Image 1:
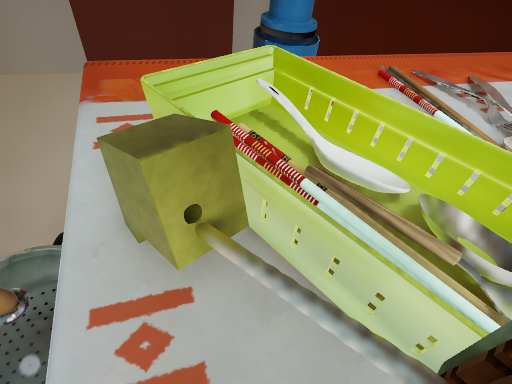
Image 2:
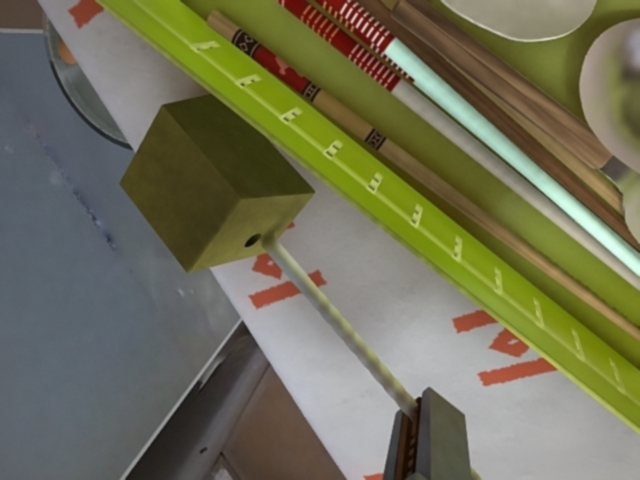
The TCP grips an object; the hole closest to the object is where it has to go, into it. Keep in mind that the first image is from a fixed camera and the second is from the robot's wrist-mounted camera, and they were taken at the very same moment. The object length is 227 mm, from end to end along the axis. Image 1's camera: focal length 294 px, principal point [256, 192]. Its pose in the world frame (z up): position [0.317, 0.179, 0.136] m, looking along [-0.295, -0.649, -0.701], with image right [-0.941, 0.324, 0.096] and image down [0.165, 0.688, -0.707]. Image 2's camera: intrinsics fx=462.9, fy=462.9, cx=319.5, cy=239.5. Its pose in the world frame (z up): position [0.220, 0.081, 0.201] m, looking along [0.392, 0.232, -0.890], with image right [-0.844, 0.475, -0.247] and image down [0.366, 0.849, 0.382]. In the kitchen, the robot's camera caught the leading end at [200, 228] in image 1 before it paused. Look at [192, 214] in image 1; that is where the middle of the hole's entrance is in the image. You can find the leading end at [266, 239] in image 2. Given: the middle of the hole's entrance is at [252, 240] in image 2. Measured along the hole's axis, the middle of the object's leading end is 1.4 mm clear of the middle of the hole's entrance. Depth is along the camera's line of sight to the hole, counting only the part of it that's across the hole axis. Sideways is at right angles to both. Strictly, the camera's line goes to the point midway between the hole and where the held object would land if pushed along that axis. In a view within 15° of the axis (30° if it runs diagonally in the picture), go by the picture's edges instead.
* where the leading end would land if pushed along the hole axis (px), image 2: [264, 237]
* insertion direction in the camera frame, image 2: [-0.64, -0.72, 0.26]
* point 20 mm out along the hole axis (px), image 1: [226, 235]
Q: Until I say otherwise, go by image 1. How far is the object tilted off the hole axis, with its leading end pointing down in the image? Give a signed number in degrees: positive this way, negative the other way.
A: -0.3
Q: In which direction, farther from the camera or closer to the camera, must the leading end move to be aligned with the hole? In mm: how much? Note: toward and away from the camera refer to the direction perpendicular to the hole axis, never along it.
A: closer, 5.8 mm
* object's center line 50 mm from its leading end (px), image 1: [309, 304]
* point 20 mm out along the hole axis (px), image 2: [286, 281]
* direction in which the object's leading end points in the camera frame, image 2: [-0.64, -0.72, 0.25]
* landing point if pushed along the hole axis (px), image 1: [198, 227]
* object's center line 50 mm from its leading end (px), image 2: [353, 342]
